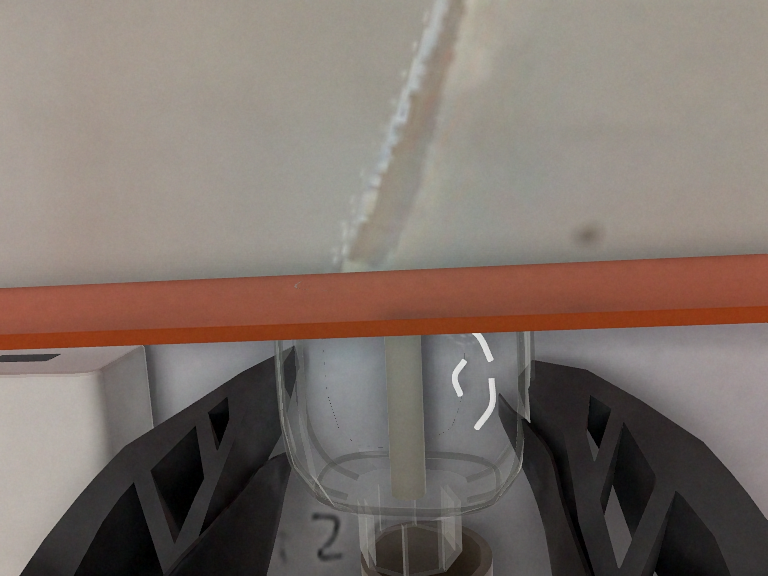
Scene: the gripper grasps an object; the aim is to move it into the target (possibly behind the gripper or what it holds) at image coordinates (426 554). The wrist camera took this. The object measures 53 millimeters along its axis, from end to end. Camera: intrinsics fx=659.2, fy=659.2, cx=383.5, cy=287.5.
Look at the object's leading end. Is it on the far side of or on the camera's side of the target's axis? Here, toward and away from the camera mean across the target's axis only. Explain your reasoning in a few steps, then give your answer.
Leading end at [410, 549], target at [426, 554]
Gap along the axis ≈ 0.2 mm
Pushed straight in, it lands at [410, 550]
Its miss has a component of 4.6 px away from the camera
Scale that way ≈ 2.93 px/mm
Offset = 4.6 / 2.93 = 1.6 mm
Final answer: far side
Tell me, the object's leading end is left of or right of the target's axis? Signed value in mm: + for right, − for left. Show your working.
Leading end at [410, 549], target at [426, 554]
Gap along the axis ≈ 0.2 mm
Pushed straight in, it lands at [410, 550]
Its miss has a component of 15.2 px left
Scale that way ≈ 5.18 px/mm
Offset = 15.2 / 5.18 = 2.9 mm
Final answer: -2.9
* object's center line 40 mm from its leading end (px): [402, 349]
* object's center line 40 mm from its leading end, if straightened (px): [401, 349]
